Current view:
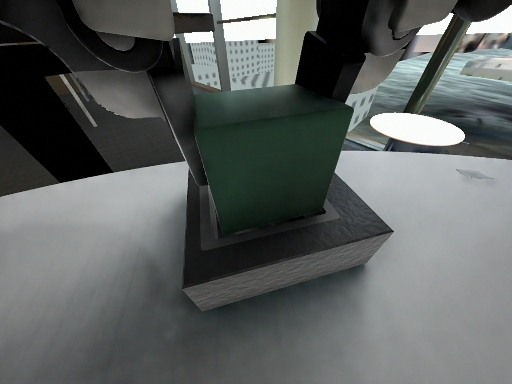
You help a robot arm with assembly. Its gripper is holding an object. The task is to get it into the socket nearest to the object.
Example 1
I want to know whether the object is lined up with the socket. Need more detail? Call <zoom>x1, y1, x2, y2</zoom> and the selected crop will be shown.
<zoom>130, 30, 420, 320</zoom>
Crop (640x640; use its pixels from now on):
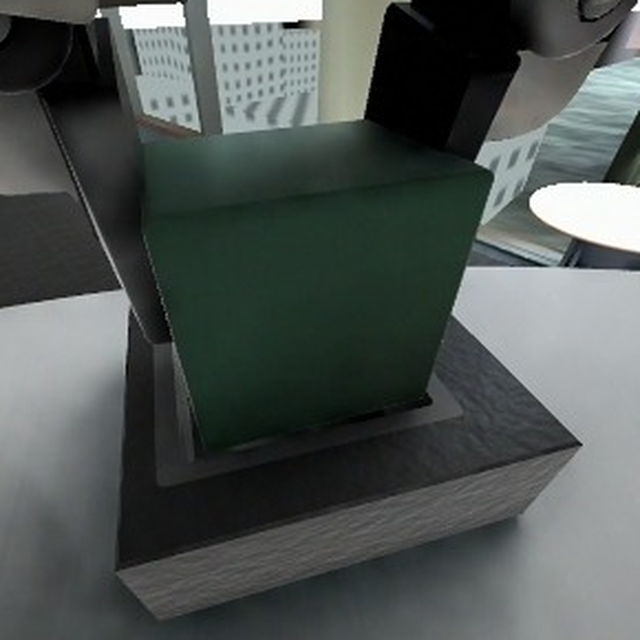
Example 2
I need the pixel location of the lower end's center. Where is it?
[292, 363]
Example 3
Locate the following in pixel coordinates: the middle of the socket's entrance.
[285, 357]
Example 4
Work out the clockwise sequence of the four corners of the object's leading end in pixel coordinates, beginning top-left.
[185, 334], [350, 302], [426, 400], [205, 456]
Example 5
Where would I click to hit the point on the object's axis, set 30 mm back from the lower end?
[290, 200]
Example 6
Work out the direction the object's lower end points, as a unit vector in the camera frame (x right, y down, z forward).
[0.04, 0.75, 0.67]
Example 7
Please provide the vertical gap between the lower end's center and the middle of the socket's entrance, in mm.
1 mm
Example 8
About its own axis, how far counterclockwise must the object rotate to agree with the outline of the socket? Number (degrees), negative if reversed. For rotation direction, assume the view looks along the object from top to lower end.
-2
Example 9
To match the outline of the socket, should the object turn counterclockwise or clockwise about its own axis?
Clockwise
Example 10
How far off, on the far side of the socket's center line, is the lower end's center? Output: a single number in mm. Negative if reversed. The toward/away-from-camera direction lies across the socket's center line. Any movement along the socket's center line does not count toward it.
-3
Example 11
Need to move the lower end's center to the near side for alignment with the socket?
No
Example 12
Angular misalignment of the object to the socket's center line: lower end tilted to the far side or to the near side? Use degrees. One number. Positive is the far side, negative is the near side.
-1
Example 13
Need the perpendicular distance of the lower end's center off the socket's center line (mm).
3 mm
